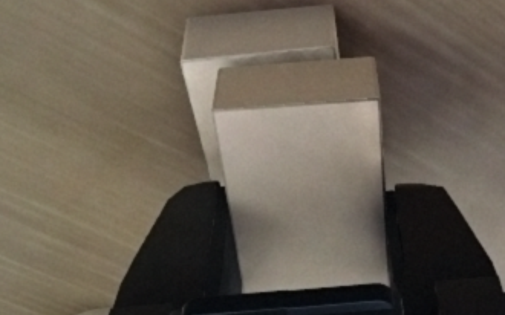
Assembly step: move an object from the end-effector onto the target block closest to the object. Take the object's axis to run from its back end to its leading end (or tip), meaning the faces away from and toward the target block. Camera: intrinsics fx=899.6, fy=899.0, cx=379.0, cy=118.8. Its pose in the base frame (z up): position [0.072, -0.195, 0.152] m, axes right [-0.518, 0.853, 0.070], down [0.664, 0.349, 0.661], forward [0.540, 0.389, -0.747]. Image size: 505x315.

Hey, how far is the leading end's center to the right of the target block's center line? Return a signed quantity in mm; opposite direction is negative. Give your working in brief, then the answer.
Leading end at (310, 187), target block at (279, 165)
Gap along the axis ≈ 6.5 mm
Pushed straight on, it lands at (310, 165)
Its miss has a component of 31.0 px to the right
Scale that way ≈ 4.74 px/mm
Offset = 31.0 / 4.74 = 6.5 mm
Final answer: 6.5
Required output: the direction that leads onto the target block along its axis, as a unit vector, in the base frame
[0.00, 0.00, -1.00]
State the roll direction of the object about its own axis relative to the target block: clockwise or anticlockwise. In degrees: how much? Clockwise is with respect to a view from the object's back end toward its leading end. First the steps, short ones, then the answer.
Across its leading end, its midline runs from (238, 193) to (382, 181)
Matched to the target block, that would run from (238, 194) to (382, 180)
So it's rolled about 1° clockwise
Final answer: Clockwise, 1 degree
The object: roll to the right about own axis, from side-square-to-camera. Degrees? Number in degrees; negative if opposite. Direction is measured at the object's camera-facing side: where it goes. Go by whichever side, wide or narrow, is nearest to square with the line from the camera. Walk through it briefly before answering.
Across its leading end, its midline runs from (238, 193) to (382, 181)
Square to the camera, that would run from (237, 188) to (382, 186)
So it's rolled about 5° to the left
Final answer: -5
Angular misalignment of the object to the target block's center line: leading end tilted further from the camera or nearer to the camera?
Further
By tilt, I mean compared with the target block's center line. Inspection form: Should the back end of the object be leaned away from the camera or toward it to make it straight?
The back end should be leaned 8° away from the camera.
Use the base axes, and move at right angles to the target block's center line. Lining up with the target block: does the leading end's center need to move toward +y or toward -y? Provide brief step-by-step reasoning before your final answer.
Move to the right ≈ -6.5 mm, along [-0.46, 0.89, 0.00]
Move further from the camera ≈ 0.1 mm, along [0.89, 0.46, 0.00]
y: -6.5 × 0.89 + 0.1 × 0.46 = -5.7 mm
Final answer: -y
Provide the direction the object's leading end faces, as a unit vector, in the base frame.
[0.12, 0.07, -0.99]
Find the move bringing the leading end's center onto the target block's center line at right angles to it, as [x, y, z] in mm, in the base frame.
[3.2, -5.7, 0.0]
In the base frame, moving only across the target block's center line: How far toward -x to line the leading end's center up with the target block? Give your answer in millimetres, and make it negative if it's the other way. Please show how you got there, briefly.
Move to the right ≈ -6.5 mm, along [-0.46, 0.89, 0.00]
Move further from the camera ≈ 0.1 mm, along [0.89, 0.46, 0.00]
x: -6.5 × -0.46 + 0.1 × 0.89 = 3.1 mm
Final answer: -3.1
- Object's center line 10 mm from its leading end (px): (310, 218)
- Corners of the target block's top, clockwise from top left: (178, 59), (337, 45), (360, 251), (232, 263)
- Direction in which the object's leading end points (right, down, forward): [-0.07, -0.55, 0.83]
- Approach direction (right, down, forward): [-0.07, -0.66, 0.75]
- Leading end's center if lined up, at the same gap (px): (278, 187)
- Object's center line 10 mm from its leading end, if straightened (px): (311, 223)
